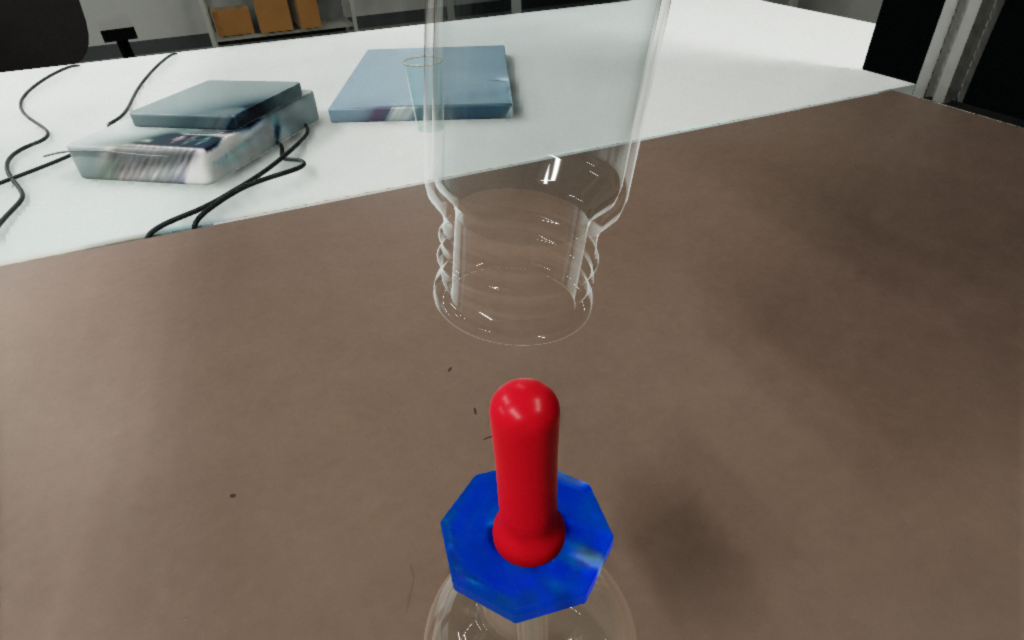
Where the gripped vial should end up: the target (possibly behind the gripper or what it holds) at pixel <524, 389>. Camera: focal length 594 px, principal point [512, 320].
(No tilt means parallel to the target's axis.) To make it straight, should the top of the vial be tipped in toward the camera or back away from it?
It should be tipped 2 degrees in toward the camera.

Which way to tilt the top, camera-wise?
Toward the camera.

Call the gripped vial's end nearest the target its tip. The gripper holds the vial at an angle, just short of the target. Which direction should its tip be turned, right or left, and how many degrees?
Right, 8 degrees

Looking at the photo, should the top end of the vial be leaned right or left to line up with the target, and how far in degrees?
Left, 8°

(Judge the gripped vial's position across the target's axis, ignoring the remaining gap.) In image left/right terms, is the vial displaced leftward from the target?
Yes

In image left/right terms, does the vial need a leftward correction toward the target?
No

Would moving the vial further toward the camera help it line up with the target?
No

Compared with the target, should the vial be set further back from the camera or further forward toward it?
Further back
